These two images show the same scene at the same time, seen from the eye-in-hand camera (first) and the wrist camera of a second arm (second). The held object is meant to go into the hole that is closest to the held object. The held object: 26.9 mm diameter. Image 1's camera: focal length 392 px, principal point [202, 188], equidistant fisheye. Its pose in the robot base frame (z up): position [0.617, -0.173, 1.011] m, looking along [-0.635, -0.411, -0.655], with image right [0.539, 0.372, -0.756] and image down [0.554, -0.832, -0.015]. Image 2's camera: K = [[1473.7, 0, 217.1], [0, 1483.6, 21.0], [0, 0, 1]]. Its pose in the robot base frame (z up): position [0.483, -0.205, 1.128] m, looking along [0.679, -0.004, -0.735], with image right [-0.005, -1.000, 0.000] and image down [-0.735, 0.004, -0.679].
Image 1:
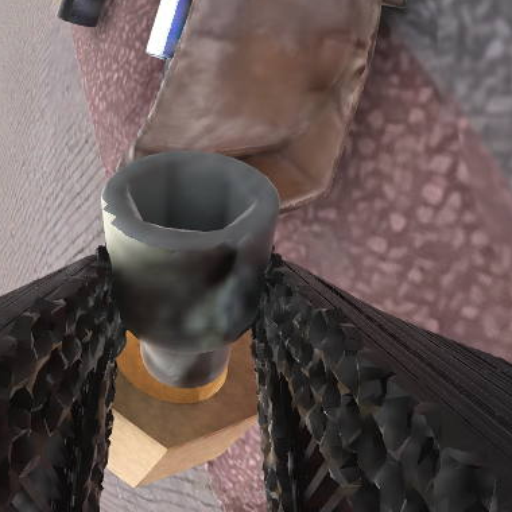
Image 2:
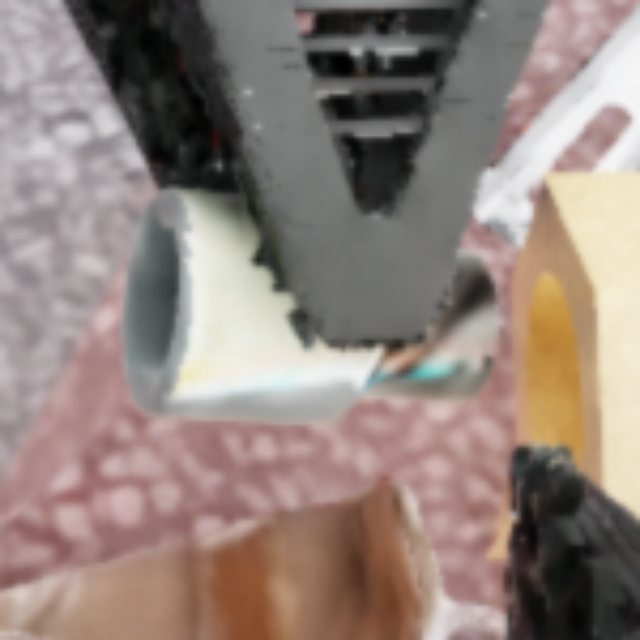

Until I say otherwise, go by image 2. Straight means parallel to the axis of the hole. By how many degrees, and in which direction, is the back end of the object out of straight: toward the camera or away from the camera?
20°, toward the camera

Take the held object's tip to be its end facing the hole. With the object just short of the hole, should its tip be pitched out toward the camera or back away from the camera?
Out toward the camera

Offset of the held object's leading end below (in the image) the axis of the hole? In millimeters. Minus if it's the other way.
-8.9

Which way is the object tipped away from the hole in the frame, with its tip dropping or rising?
dropping

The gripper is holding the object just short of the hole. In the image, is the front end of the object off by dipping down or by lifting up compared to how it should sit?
down
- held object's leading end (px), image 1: [185, 352]
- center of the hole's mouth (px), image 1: [171, 350]
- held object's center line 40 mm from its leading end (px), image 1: [190, 203]
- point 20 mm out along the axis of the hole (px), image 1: [200, 298]
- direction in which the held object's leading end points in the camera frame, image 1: [-0.05, 0.85, 0.53]
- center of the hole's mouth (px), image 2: [552, 397]
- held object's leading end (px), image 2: [465, 326]
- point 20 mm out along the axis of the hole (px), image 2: [397, 397]
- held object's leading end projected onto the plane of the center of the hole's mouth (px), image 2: [549, 325]
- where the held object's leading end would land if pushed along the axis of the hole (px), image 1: [169, 378]

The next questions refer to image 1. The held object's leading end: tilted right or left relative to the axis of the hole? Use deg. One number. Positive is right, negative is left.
16

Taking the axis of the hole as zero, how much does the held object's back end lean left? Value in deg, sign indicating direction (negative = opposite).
16
